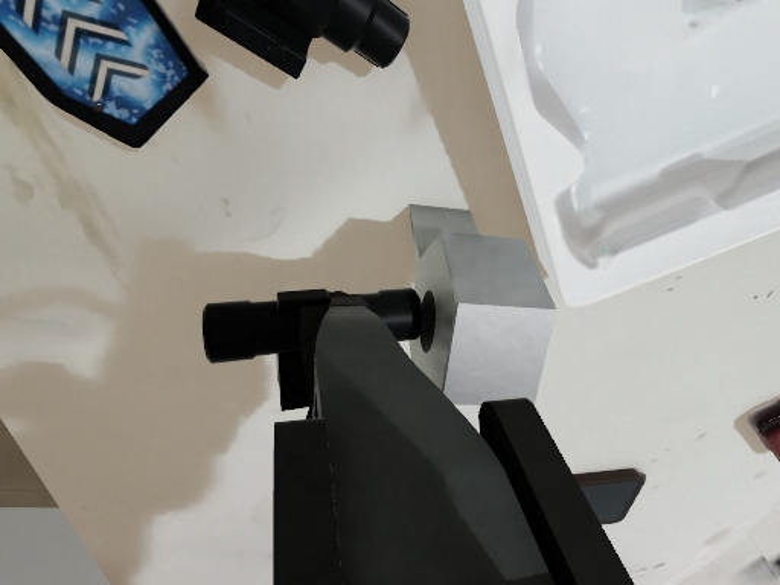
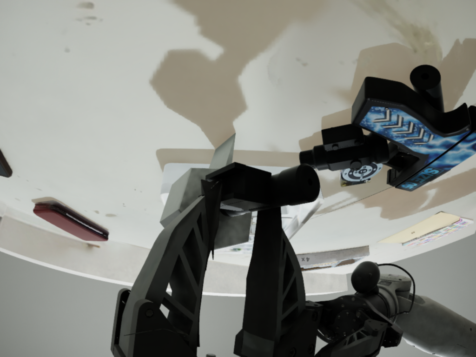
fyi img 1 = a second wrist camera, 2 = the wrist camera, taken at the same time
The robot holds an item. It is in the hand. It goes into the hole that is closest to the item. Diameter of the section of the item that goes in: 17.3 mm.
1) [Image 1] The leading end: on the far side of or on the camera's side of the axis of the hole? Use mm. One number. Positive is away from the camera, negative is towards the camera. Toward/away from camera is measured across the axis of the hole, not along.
-0.9

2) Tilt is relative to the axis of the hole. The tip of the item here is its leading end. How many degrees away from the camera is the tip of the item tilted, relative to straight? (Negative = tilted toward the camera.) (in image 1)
8°

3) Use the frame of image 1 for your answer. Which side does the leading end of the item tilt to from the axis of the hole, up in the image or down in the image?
Up

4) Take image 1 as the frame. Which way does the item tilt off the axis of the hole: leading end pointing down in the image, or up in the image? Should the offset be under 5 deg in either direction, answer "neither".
Up

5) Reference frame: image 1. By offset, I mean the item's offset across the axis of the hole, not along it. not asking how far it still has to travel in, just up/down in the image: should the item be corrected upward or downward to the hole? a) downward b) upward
a

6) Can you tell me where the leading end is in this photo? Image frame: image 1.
(414, 313)

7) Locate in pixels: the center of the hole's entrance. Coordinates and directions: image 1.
(426, 321)

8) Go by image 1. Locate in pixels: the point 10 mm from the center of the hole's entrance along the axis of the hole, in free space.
(397, 319)

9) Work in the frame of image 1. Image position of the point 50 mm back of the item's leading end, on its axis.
(257, 328)

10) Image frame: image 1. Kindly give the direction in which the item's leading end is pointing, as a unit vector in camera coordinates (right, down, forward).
[0.95, -0.08, 0.30]

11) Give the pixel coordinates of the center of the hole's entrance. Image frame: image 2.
(220, 205)

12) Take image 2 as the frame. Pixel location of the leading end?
(227, 203)

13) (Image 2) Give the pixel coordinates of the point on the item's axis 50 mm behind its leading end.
(286, 188)

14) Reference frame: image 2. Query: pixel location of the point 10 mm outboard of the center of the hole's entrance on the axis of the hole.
(230, 200)

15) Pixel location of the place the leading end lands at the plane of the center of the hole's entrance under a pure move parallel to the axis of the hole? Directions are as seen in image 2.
(223, 205)

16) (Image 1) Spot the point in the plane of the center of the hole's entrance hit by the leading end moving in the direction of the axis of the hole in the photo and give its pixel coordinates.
(427, 314)

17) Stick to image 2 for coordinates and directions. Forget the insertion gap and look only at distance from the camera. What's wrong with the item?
Too far from the camera.
